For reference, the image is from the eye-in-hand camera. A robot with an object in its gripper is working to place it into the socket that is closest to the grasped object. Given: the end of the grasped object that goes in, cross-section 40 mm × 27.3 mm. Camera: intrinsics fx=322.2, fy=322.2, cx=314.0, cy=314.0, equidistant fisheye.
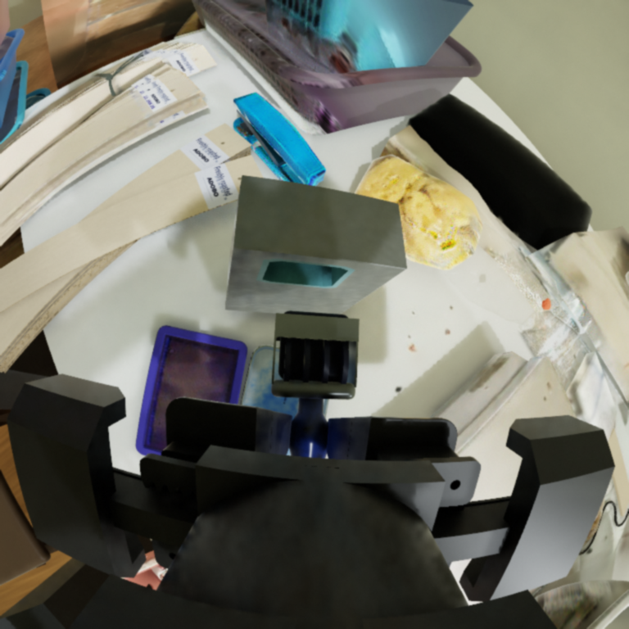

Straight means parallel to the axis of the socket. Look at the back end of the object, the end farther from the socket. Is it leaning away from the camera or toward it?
Away
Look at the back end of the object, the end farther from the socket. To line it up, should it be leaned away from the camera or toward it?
Toward it
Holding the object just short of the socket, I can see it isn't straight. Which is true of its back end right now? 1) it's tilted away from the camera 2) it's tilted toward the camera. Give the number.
1
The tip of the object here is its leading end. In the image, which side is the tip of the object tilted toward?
Right
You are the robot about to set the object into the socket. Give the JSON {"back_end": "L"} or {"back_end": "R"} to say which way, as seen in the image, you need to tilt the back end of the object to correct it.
{"back_end": "R"}
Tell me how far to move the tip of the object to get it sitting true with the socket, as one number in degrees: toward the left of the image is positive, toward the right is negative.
3°
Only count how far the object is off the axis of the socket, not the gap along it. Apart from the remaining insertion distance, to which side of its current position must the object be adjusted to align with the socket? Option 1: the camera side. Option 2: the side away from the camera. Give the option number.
2
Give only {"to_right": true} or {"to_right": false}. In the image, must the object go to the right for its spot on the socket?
{"to_right": false}
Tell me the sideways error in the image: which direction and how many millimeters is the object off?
Right, 6.3 mm
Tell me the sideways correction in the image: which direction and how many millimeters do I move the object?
Left, 6.3 mm
